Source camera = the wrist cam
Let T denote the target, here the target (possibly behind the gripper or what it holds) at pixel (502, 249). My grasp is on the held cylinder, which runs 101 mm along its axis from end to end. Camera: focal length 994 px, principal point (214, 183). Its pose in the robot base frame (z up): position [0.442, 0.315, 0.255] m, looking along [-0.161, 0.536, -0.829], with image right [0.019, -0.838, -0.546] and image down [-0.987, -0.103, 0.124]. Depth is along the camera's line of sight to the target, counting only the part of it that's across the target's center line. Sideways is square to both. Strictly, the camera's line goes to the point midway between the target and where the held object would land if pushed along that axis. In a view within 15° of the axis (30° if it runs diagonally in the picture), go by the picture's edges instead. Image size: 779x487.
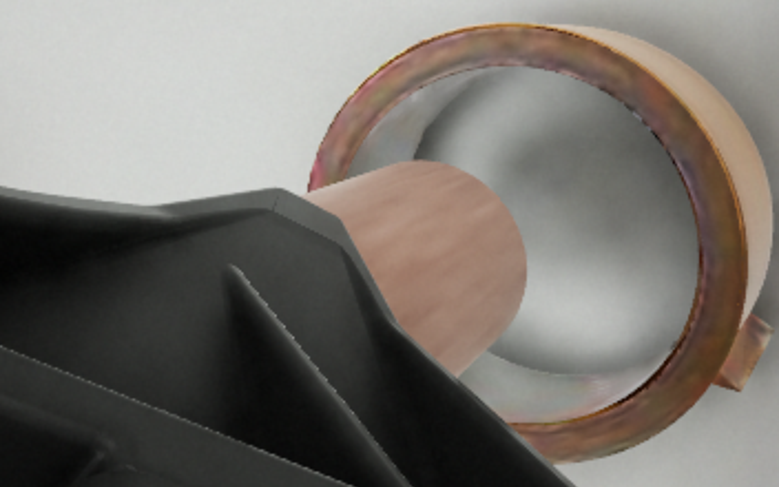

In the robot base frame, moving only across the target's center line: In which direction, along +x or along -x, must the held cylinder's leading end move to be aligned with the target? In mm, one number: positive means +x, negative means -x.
+2.5
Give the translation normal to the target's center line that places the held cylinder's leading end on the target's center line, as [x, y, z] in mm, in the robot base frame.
[2.5, -13.1, 0.0]
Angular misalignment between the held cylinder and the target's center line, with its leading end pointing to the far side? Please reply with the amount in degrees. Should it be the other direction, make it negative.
0
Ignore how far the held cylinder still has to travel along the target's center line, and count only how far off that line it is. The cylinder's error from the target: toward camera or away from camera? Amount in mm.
Away from camera, 12.1 mm.
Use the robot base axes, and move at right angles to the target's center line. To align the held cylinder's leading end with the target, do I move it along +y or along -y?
-y
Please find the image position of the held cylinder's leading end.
(425, 260)
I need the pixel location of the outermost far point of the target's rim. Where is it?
(360, 324)
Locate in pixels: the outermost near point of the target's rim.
(674, 157)
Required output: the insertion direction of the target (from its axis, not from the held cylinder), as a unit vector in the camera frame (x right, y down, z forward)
[0.55, -0.12, 0.83]
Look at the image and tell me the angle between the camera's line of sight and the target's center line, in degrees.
20
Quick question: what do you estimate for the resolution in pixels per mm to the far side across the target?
4.5
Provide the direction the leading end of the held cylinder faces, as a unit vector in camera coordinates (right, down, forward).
[0.53, -0.14, 0.84]
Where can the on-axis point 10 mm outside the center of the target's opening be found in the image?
(487, 257)
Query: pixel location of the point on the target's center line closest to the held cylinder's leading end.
(486, 258)
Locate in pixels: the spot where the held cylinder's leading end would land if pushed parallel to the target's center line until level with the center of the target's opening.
(442, 252)
